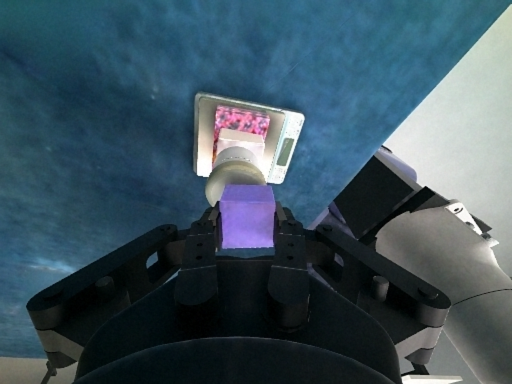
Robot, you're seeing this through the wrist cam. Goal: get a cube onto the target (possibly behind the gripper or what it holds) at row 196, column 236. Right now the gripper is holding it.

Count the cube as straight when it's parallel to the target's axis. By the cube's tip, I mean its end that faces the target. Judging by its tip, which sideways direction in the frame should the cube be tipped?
Left
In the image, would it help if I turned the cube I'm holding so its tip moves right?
No
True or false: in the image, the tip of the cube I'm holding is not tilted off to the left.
True
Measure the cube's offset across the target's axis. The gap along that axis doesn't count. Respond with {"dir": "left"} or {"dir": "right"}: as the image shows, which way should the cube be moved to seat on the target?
{"dir": "left"}
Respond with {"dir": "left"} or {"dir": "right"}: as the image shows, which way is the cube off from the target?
{"dir": "right"}
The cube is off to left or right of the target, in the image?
Right
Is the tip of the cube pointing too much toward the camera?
No
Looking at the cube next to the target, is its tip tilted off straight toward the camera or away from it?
Its tip is tilted off away from the camera.
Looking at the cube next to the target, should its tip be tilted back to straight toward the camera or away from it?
Its tip should be tilted back toward the camera.
